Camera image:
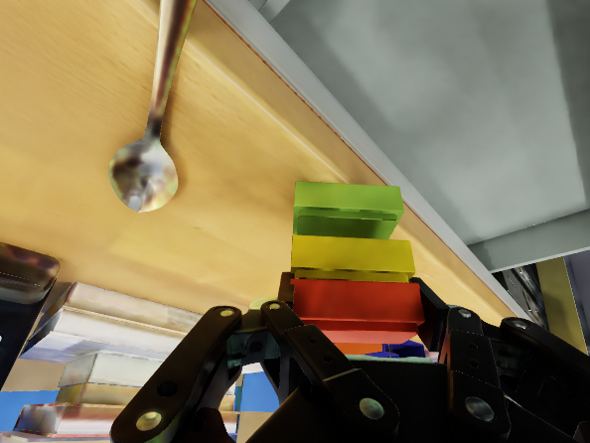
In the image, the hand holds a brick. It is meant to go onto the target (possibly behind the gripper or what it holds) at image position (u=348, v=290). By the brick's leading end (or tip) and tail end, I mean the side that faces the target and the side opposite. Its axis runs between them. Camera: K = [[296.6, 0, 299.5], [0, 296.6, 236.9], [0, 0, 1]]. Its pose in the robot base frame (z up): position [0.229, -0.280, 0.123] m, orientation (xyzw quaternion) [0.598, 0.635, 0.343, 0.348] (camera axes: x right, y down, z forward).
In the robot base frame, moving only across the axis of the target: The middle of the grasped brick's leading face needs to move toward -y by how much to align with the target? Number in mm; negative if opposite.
0.3
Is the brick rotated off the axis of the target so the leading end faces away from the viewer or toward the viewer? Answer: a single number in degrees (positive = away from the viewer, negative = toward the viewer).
-1
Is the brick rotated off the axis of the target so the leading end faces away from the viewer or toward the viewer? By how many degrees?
1 degree toward
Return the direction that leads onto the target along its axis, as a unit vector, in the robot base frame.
[0.00, 0.00, -1.00]
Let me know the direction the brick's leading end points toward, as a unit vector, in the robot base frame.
[-0.02, -0.02, -1.00]
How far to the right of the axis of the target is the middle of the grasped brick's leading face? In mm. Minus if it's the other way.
0.3
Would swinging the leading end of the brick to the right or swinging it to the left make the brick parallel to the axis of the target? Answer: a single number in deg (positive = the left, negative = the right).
-1
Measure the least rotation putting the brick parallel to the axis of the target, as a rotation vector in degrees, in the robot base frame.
[1, -1, 0]
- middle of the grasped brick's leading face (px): [349, 291]
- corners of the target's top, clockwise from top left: [294, 277], [411, 283], [394, 301], [293, 296]
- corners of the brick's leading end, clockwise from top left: [290, 278], [419, 282], [397, 302], [289, 299]
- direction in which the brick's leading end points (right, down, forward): [0.02, -0.86, 0.51]
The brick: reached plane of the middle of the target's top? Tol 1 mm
yes
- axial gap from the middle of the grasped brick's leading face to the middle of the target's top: 0.9 mm
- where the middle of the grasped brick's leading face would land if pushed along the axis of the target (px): [349, 290]
